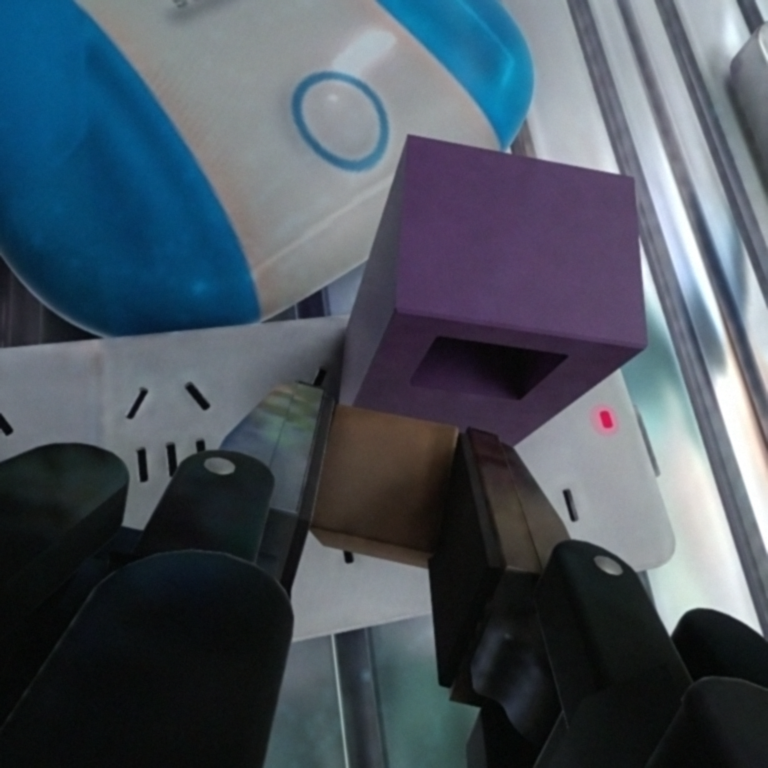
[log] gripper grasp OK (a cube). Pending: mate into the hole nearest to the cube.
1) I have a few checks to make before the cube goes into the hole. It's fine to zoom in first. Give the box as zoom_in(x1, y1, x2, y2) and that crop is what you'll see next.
zoom_in(200, 210, 650, 660)
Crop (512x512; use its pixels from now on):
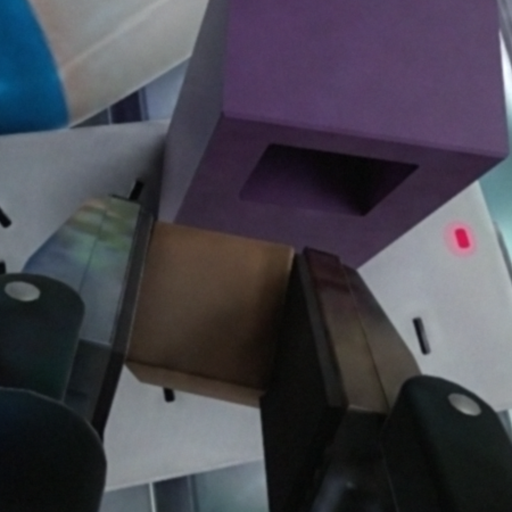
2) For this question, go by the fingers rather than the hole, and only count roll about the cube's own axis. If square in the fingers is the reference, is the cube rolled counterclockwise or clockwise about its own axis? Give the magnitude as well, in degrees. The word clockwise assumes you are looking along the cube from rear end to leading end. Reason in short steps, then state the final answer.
Across its leading end, its midline runs from [161, 241] to [291, 267]
Square in the fingers, that would run from [161, 236] to [289, 271]
So it's rolled about 14° counterclockwise
Answer: 14° counterclockwise
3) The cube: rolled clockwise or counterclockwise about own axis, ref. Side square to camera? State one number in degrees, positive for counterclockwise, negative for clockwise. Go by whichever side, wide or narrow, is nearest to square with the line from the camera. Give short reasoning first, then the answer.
Across its leading end, its midline runs from [161, 241] to [291, 267]
Square to the camera, that would run from [161, 239] to [291, 269]
So it's rolled about 6° counterclockwise
Answer: 6
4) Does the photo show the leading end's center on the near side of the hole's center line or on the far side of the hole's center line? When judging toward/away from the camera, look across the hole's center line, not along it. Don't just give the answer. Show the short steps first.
Leading end at [226, 254], hole at [321, 183]
Gap along the axis ≈ 9.8 mm
Pushed straight in, it lands at [229, 192]
Its miss has a component of 12.8 px to the far side
Scale that way ≈ 2.61 px/mm
Offset = 12.8 / 2.61 = 4.9 mm
Answer: far side
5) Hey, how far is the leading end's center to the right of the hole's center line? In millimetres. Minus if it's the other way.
-13.4
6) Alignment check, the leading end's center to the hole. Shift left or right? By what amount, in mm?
13.4 mm right
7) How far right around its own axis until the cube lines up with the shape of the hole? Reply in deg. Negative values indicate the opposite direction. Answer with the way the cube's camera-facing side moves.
14
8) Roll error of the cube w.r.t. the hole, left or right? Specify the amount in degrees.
14° left
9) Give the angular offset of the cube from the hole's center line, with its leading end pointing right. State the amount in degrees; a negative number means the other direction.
9
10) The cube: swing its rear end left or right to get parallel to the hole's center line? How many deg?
9° right
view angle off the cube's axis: 73°
